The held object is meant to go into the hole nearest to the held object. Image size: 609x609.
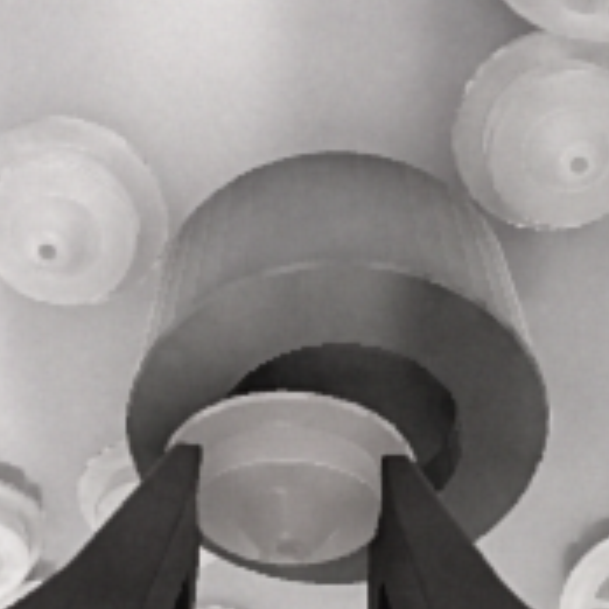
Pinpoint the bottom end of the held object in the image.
[289, 464]
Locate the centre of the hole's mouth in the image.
[338, 446]
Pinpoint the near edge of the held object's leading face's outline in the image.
[287, 383]
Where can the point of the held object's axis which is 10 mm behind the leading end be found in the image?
[286, 537]
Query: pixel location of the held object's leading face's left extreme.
[165, 461]
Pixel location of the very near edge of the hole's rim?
[339, 343]
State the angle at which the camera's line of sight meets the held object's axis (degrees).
53.8
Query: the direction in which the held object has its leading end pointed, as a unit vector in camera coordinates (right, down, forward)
[0.04, -0.60, 0.80]
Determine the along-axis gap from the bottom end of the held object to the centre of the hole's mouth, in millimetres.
3.8
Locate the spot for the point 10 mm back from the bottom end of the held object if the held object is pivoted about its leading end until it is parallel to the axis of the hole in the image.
[288, 525]
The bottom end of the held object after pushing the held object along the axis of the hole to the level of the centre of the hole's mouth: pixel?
[290, 443]
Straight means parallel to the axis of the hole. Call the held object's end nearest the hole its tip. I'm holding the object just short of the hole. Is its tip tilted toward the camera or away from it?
Toward the camera.
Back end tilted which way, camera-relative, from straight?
Away from the camera.
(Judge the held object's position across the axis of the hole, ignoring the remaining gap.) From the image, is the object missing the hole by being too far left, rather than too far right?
Yes
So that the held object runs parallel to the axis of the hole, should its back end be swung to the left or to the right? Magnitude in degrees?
1.0 degrees right
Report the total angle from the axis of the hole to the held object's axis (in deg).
12.3
